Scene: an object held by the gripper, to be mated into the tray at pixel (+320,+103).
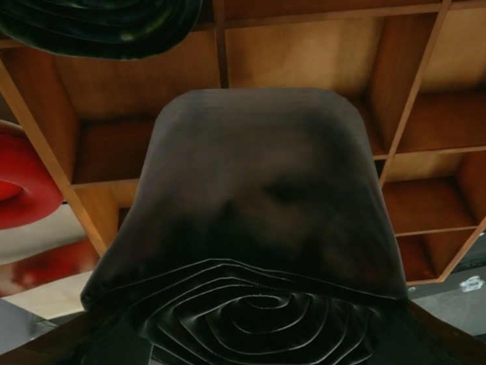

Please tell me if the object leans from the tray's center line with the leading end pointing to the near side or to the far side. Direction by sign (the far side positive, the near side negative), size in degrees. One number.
7
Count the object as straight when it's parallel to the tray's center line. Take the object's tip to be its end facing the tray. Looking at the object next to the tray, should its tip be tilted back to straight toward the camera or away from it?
Its tip should be tilted back toward the camera.
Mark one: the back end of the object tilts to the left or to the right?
left
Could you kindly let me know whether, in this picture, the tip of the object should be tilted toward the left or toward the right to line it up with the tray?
The tip should be tilted toward the left.
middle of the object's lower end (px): (257, 171)
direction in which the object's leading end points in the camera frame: [0.03, -0.74, 0.67]
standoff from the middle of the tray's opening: 33.1 mm
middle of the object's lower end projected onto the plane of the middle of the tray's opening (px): (248, 115)
